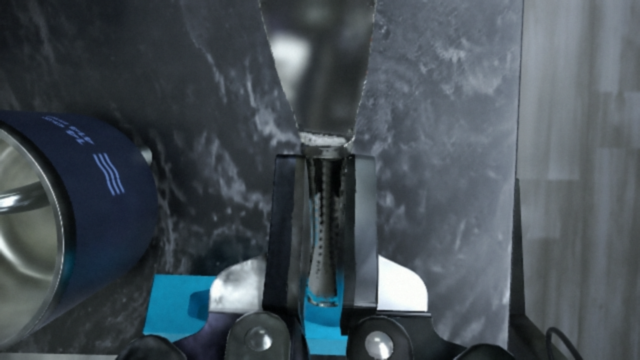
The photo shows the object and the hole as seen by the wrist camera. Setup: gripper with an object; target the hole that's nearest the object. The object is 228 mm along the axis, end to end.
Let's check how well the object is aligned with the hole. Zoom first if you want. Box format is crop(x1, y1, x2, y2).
crop(270, 220, 410, 360)
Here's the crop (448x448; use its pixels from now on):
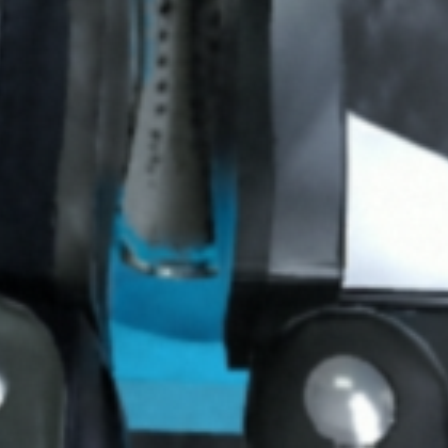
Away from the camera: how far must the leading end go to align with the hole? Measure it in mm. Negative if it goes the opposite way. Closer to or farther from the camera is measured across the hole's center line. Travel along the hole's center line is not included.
1.5
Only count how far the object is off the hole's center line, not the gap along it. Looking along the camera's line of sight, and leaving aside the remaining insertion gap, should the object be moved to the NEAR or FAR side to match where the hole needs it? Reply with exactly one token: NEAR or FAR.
FAR
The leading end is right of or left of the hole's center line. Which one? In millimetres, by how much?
2.6 mm left
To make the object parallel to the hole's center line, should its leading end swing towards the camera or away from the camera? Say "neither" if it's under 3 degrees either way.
neither
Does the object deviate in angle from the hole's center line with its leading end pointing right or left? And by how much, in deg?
1 degree left
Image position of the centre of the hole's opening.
[203, 285]
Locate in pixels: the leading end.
[182, 254]
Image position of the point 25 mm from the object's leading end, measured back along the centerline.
[182, 184]
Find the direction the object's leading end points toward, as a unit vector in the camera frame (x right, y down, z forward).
[0.01, 0.51, 0.86]
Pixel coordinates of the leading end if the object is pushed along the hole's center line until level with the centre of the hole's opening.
[184, 296]
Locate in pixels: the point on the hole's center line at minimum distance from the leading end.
[203, 242]
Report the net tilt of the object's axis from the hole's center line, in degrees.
1
